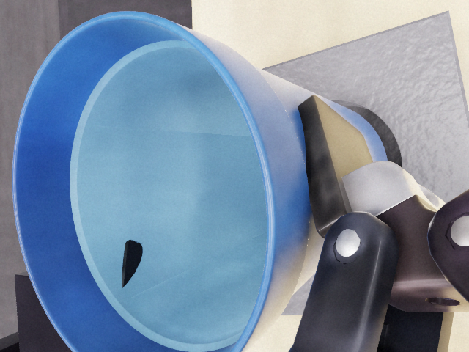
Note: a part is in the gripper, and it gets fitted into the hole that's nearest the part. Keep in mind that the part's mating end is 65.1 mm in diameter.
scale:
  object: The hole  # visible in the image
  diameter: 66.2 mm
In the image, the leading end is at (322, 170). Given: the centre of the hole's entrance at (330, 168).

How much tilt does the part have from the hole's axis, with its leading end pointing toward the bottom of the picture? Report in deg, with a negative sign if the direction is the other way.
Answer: -1
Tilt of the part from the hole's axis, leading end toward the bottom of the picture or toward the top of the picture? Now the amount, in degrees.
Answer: up, 1°
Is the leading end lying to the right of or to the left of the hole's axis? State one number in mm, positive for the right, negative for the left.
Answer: 0.8
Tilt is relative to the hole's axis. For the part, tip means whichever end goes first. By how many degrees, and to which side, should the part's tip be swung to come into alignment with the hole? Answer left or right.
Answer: 8 degrees, left
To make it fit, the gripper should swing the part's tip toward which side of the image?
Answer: Left
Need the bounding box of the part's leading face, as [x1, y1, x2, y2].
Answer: [265, 103, 389, 235]
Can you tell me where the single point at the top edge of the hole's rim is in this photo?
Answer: (331, 100)
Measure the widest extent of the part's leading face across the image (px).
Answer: 132 px
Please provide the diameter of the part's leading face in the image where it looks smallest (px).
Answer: 123 px
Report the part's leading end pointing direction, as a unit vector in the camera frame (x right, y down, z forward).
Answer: [0.57, -0.08, 0.82]
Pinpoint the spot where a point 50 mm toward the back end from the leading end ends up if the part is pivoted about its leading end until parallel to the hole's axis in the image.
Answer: (284, 176)
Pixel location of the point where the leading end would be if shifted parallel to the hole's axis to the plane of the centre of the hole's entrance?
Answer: (332, 168)
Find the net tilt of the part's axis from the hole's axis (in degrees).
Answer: 8°
